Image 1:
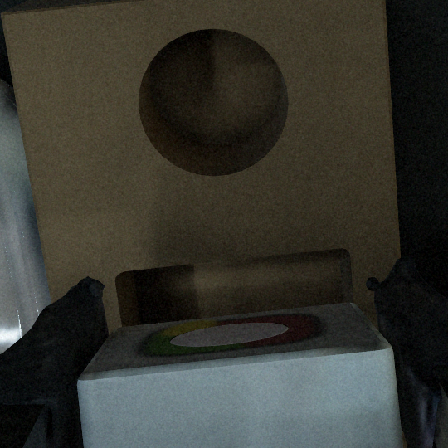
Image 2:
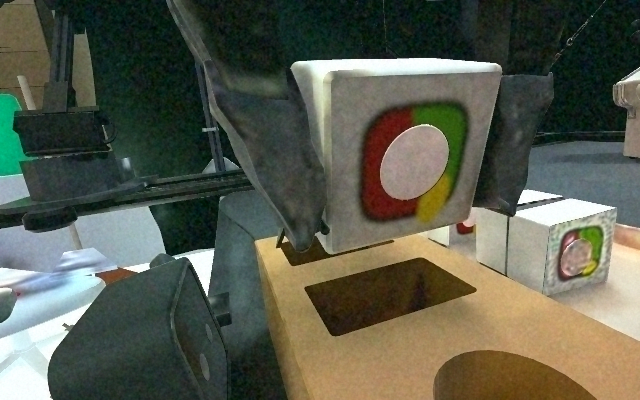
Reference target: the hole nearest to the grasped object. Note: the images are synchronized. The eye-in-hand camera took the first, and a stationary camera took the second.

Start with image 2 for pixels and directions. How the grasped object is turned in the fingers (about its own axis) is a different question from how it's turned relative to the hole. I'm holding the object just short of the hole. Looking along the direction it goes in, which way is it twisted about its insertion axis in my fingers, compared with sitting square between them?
Counterclockwise

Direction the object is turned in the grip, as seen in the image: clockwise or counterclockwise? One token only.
counterclockwise

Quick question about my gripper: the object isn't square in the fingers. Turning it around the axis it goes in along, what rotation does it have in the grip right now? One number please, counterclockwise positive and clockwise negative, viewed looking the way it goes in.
3°

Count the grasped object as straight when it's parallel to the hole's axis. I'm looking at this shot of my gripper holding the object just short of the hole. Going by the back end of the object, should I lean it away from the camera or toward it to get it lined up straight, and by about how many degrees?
Away from the camera, 14°

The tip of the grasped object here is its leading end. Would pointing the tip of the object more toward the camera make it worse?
No

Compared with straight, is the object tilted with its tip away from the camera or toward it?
It's tilted with its tip away from the camera.

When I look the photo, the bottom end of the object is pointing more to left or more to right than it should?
left
